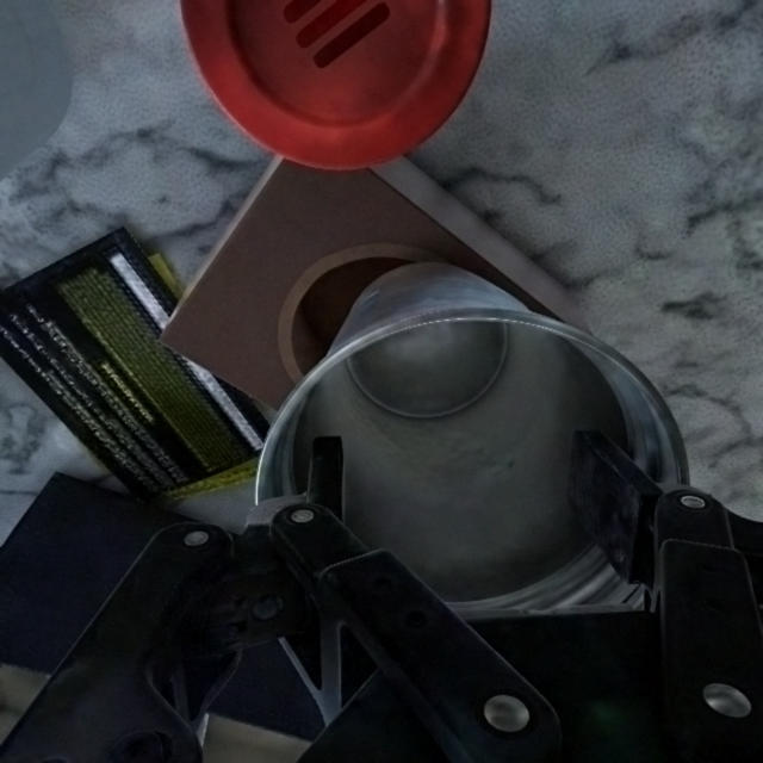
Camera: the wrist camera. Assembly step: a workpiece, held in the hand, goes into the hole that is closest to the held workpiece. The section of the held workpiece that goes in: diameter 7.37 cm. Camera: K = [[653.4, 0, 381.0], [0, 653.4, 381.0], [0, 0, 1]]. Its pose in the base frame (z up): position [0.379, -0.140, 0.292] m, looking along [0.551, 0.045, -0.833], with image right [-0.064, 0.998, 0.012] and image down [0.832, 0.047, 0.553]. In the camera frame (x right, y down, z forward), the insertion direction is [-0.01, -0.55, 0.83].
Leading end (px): (427, 340)
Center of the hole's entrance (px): (382, 341)
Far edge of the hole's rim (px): (390, 414)
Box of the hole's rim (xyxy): [291, 256, 473, 414]
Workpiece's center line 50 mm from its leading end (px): (439, 390)
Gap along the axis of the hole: 7.3 mm
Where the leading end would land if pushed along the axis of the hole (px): (425, 331)
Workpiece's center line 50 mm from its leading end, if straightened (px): (437, 415)

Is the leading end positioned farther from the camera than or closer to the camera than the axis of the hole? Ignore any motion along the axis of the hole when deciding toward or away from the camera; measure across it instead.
Closer

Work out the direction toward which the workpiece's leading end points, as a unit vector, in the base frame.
[0.19, 0.00, -0.98]

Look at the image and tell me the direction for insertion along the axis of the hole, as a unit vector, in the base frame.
[0.00, 0.00, -1.00]

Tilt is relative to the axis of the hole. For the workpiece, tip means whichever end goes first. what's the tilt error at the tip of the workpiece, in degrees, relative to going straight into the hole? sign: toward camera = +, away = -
-11°

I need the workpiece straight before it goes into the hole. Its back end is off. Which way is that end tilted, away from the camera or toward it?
Toward the camera.

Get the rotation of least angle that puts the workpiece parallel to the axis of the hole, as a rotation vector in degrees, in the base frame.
[0, 11, 0]

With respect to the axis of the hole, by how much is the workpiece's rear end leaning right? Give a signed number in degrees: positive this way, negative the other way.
1

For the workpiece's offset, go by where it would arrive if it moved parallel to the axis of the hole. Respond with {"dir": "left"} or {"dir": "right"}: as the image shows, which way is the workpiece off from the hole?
{"dir": "right"}

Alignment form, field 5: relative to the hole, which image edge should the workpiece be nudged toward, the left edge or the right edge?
Left edge

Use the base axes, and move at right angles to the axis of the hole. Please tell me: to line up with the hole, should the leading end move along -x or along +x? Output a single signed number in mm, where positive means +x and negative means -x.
5.6
